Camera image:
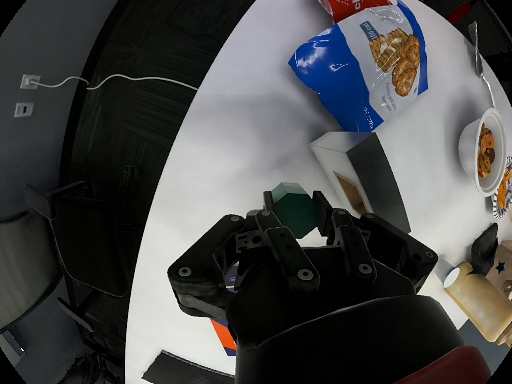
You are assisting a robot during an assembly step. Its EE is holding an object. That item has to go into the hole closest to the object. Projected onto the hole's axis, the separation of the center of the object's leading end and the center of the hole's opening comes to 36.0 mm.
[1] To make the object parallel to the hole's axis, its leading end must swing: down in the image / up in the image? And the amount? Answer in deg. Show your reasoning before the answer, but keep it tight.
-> Leading end at x=308, y=194
30 mm back along its center line: x=280, y=217
If it were straight, that would be at x=277, y=213
The difference has a component of 4.3 px down in the image
At about 1.17 px/mm, that's 4.3 / 1.17 = 3.7 mm
Its back end leans asin(3.7 / 30) = 7° that way, so its leading end points up in the image
Answer: 7 degrees down

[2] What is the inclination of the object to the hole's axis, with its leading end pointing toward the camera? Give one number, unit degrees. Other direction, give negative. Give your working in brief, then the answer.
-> If it were straight, the object would be seen about 88° from end-on
It's seen about 89° from end-on
Its back end leans 89 - 88 = 1° away from the camera, so its leading end points toward the camera
Answer: 1

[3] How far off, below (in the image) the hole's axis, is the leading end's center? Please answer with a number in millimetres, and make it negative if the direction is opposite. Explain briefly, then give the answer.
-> Leading end at x=308, y=194, hole at x=354, y=198
Gap along the axis ≈ 36.0 mm
Pushed straight in, it lands at x=343, y=171
Its miss has a component of 28.6 px up in the image
Scale that way ≈ 1.12 px/mm
Offset = 28.6 / 1.12 = 25.5 mm
Answer: -25.5

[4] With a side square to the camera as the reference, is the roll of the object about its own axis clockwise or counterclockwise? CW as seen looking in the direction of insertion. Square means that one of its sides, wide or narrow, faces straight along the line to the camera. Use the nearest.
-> Clockwise

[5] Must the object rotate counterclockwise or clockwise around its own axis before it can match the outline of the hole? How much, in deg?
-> 1 degree clockwise

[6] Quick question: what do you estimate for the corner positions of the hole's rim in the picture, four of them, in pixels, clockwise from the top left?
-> x=336, y=175, x=355, y=186, x=372, y=225, x=353, y=208

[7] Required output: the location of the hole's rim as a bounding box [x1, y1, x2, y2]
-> [336, 175, 372, 225]

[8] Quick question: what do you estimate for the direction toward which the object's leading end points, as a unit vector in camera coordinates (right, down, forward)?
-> [0.75, -0.64, -0.17]

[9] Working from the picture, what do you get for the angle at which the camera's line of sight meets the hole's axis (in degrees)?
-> 78
